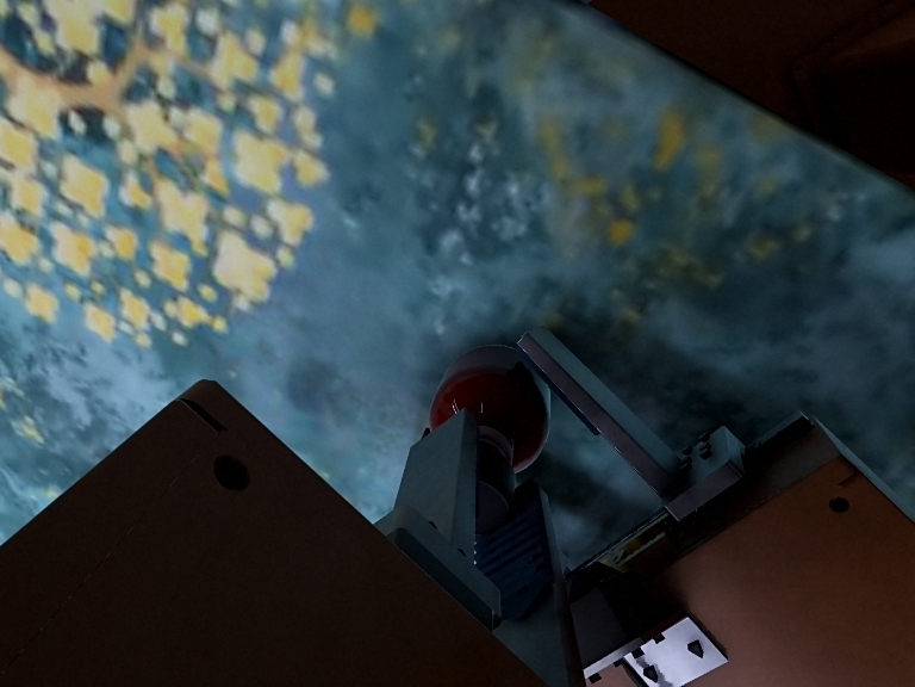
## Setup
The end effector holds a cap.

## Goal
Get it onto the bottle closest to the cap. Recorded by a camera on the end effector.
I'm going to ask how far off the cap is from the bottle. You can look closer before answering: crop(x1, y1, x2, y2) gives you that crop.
crop(420, 420, 540, 540)
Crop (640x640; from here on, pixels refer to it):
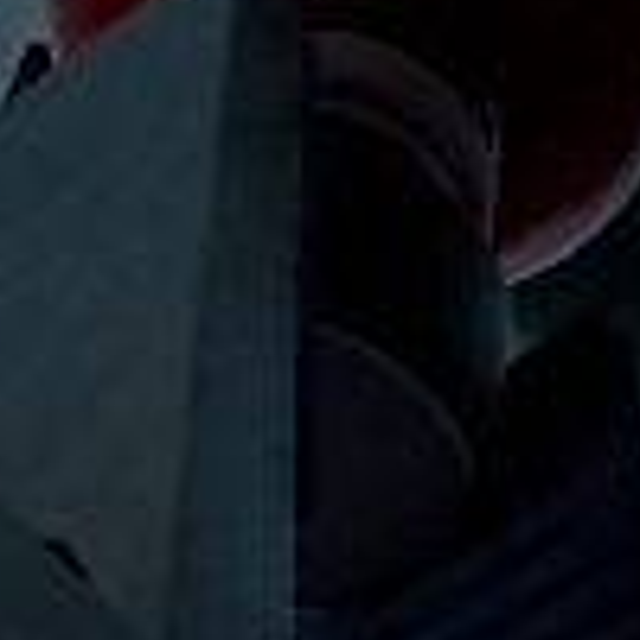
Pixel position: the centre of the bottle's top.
(313, 228)
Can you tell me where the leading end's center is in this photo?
(296, 294)
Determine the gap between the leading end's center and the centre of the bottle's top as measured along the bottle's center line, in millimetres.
4.3 mm
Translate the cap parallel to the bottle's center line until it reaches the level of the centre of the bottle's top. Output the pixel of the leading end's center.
(306, 253)
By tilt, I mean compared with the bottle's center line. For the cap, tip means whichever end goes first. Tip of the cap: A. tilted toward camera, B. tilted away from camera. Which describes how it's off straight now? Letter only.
A
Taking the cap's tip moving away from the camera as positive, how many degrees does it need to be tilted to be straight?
6°
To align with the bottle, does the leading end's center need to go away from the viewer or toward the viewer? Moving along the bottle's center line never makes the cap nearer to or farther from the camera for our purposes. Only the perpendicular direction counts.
toward
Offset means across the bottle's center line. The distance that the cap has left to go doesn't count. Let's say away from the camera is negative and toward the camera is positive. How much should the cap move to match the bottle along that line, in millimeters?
+2.0 mm
